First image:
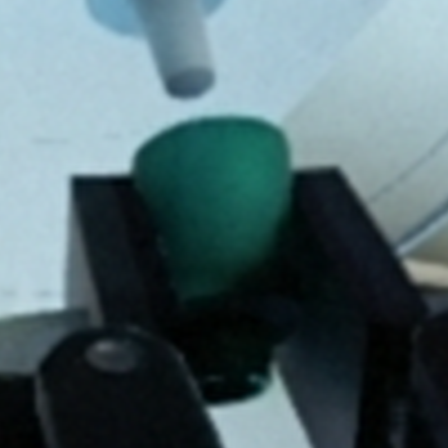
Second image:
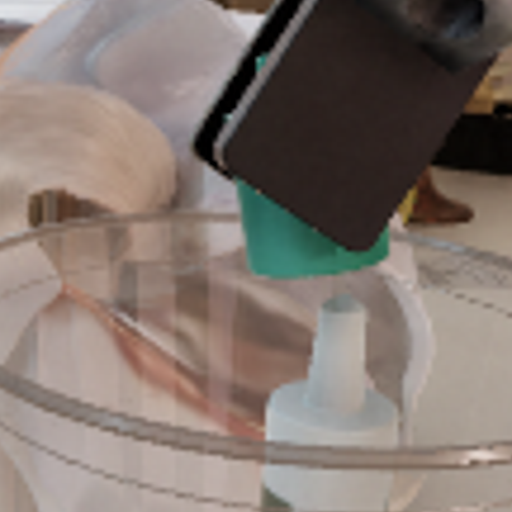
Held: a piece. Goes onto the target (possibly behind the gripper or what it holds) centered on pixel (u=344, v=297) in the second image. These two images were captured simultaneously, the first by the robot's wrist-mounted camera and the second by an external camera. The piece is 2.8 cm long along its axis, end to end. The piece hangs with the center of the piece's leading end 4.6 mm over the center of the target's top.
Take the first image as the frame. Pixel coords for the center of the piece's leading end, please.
(208, 150)
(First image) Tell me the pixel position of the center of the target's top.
(194, 93)
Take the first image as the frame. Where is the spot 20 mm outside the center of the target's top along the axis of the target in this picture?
(240, 245)
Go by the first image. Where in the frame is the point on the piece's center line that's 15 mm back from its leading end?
(216, 278)
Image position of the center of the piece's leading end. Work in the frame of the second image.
(319, 265)
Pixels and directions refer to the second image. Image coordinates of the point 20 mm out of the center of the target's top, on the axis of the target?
(361, 148)
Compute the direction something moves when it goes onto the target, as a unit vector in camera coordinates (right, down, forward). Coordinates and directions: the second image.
[-0.07, 0.95, 0.30]
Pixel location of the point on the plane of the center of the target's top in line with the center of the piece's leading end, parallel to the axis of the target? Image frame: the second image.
(315, 299)
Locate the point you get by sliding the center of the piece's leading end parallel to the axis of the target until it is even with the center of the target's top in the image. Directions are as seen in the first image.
(198, 117)
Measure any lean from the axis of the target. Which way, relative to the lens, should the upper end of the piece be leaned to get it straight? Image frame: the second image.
Toward the lens
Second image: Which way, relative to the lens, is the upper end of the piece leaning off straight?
Away from the lens
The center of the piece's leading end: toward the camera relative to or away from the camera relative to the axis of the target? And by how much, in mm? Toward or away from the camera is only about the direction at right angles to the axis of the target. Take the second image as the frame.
Toward, 2 mm
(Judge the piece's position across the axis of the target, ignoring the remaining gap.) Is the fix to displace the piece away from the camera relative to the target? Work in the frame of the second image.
Yes
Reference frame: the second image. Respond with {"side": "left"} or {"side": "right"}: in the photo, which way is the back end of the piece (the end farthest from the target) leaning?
{"side": "left"}
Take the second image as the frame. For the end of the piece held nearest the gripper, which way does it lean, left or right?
left
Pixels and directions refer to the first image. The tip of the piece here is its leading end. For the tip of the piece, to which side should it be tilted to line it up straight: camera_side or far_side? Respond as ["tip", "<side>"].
["tip", "far_side"]
